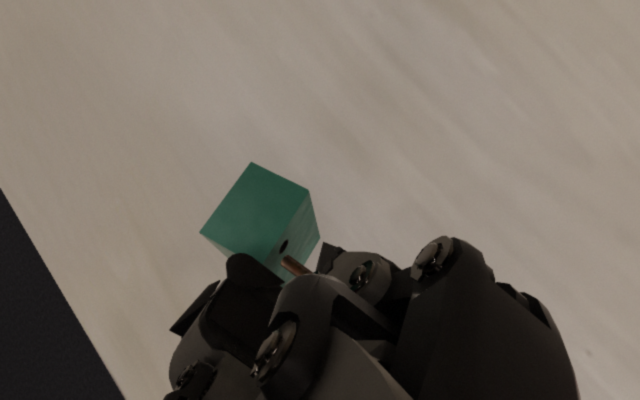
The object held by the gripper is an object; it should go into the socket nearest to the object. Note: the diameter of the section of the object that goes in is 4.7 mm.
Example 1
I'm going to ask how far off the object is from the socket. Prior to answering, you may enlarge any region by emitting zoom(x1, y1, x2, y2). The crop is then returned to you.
zoom(240, 210, 340, 310)
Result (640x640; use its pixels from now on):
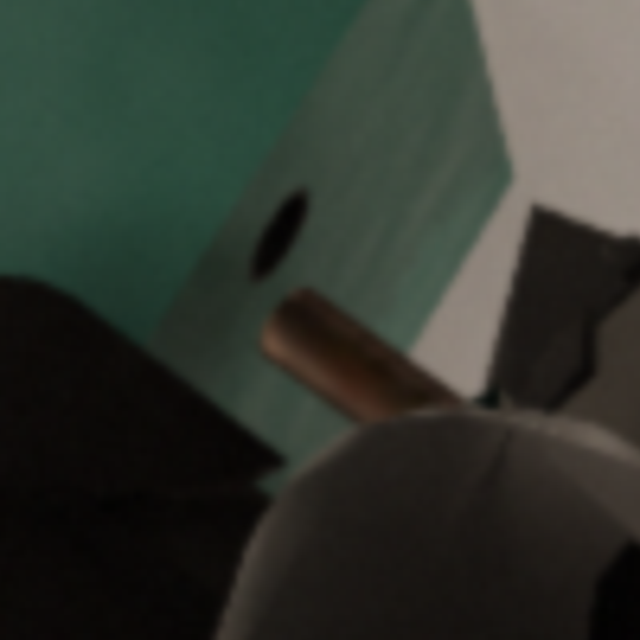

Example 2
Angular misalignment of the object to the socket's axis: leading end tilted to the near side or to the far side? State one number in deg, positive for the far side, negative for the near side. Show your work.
If it were straight, the object would be seen about 73° from end-on
It's seen about 76° from end-on
Its back end leans 76 - 73 = 3° to the far side, so its leading end points to the near side
So: -3

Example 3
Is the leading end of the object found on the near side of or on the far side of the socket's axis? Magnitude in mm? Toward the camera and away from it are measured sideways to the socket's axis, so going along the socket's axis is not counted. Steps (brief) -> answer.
Leading end at (279,316), socket at (280,235)
Gap along the axis ≈ 2.7 mm
Pushed straight in, it lands at (241,294)
Its miss has a component of 4.4 px to the near side
Scale that way ≈ 5.2 px/mm
Offset = 4.4 / 5.2 = 0.8 mm
So: 0.8 mm to the near side

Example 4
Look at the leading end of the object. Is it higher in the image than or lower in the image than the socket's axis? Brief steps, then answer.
Leading end at (279,316), socket at (280,235)
Gap along the axis ≈ 2.7 mm
Pushed straight in, it lands at (241,294)
Its miss has a component of 70.7 px toward the bottom of the picture
Scale that way ≈ 17.32 px/mm
Offset = 70.7 / 17.32 = 4.1 mm
So: lower
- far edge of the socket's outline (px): (291,242)
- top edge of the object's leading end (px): (304,282)
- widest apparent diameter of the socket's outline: 94 px
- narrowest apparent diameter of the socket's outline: 28 px
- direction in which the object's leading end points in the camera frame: [-0.81, -0.53, 0.25]
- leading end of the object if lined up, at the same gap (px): (318,256)
